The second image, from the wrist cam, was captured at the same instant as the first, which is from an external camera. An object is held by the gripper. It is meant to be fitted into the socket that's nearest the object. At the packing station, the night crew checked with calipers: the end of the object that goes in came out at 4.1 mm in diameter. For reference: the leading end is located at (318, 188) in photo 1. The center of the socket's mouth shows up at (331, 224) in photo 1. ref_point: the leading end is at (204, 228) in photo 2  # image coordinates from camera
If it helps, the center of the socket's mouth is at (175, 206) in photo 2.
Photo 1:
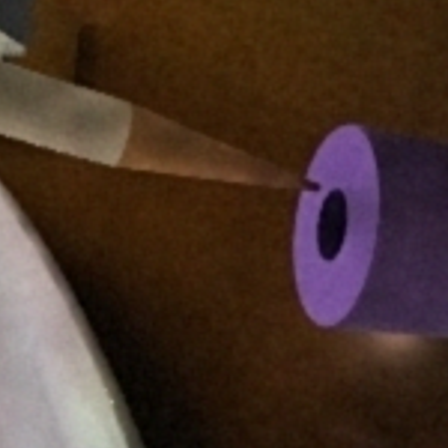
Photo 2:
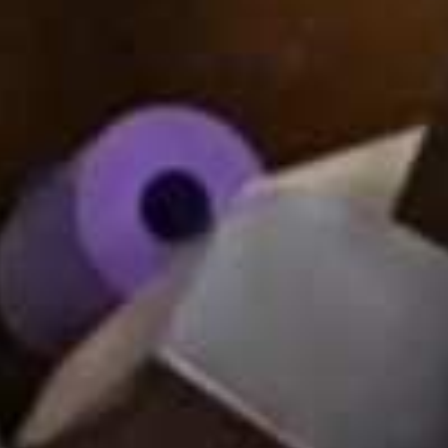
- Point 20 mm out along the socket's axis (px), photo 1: (134, 191)
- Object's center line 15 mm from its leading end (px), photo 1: (180, 150)
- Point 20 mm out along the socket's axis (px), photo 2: (241, 160)
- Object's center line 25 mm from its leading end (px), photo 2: (280, 209)
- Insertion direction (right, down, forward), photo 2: [-0.34, 0.38, 0.86]
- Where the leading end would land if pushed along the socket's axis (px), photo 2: (198, 232)
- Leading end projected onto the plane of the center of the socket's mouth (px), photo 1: (335, 190)
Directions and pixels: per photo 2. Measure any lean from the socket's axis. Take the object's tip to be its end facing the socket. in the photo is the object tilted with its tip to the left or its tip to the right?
right
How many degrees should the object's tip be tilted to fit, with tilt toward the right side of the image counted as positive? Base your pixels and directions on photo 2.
-3°
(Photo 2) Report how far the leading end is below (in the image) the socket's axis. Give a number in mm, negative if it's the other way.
2.4
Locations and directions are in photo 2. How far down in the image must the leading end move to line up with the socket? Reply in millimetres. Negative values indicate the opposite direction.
-2.4
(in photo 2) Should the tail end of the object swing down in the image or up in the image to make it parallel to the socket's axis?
Up
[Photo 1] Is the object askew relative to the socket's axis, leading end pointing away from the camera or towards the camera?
Away
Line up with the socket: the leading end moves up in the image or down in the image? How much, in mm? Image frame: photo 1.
3.4 mm down
